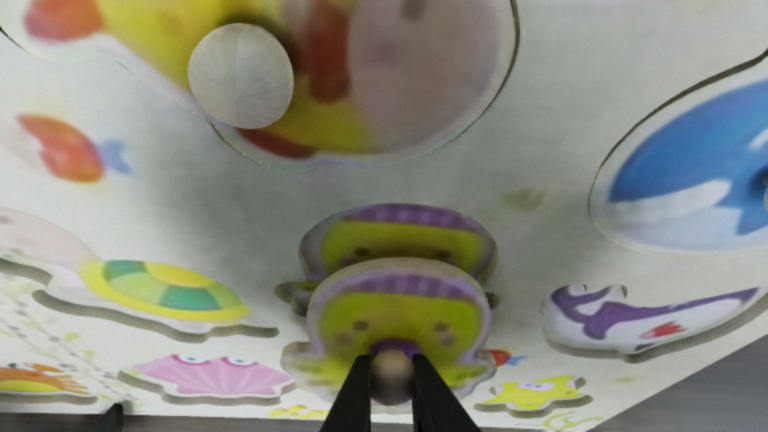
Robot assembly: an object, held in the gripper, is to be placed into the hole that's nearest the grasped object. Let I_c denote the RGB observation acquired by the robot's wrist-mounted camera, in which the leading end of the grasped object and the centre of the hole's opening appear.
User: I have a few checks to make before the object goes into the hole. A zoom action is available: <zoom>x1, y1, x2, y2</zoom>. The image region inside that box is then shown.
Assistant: <zoom>180, 2, 610, 432</zoom>
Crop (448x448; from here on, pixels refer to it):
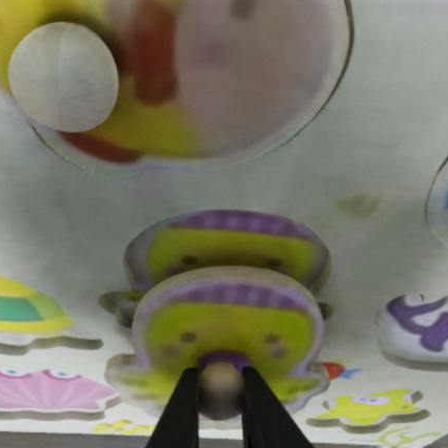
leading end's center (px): (222, 354)
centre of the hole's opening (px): (222, 294)
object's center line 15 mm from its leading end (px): (225, 408)
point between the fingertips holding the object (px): (219, 385)
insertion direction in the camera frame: [-0.02, -0.75, 0.66]
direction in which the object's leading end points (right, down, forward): [-0.03, -0.57, 0.82]
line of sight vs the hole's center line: 58°
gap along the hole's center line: 9.4 mm
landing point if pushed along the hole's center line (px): (221, 322)

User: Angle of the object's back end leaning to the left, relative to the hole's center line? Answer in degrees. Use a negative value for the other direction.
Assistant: -1

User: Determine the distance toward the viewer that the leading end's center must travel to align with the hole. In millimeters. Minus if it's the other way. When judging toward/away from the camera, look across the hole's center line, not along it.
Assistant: 14.0

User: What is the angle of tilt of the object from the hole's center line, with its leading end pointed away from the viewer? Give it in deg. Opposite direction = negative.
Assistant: 13

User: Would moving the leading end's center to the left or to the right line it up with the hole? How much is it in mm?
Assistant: right, 0.5 mm
